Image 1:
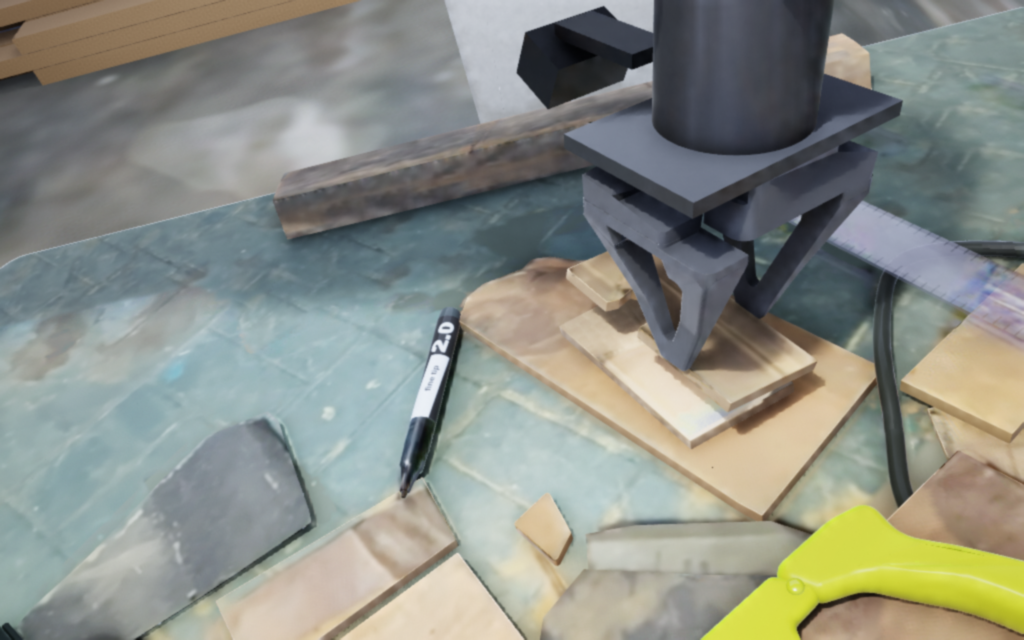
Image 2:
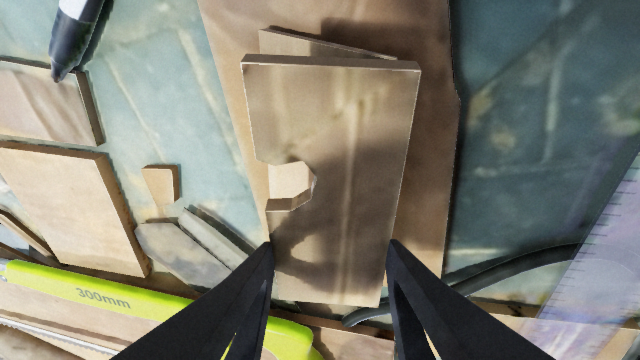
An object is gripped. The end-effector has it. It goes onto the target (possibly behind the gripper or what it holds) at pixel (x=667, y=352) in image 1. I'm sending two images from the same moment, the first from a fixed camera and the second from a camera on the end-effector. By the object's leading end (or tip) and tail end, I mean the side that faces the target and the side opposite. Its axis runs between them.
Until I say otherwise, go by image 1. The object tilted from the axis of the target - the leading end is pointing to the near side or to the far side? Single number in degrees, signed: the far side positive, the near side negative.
-3
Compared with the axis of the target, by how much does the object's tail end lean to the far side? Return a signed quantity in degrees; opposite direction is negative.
3
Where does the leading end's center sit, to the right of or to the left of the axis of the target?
right
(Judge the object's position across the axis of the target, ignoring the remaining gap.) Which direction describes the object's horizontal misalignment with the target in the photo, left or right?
Right
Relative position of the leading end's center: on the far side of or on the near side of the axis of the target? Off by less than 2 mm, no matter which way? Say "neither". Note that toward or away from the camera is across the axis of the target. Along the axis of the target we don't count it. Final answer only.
neither
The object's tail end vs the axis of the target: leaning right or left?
right
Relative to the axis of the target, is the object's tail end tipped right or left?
right
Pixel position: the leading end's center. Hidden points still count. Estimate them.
(682,321)
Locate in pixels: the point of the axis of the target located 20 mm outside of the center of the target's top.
(663,322)
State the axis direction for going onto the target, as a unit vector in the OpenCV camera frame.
[0.22, 0.69, 0.69]
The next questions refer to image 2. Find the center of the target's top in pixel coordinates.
(325,167)
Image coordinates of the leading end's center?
(329,208)
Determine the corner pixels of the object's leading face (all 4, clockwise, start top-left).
(244,54), (418,53), (377,294), (281,292)
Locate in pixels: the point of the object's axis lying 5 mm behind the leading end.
(329,217)
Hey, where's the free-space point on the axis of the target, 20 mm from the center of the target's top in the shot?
(314,193)
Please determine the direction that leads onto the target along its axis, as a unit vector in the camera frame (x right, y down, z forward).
[0.22, -0.50, 0.84]
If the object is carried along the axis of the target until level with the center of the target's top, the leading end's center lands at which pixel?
(338,181)
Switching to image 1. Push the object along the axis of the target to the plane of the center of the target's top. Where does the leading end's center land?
(685,351)
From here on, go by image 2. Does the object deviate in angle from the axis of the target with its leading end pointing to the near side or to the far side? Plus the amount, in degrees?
2° to the near side
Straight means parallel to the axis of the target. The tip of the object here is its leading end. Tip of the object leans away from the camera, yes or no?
No
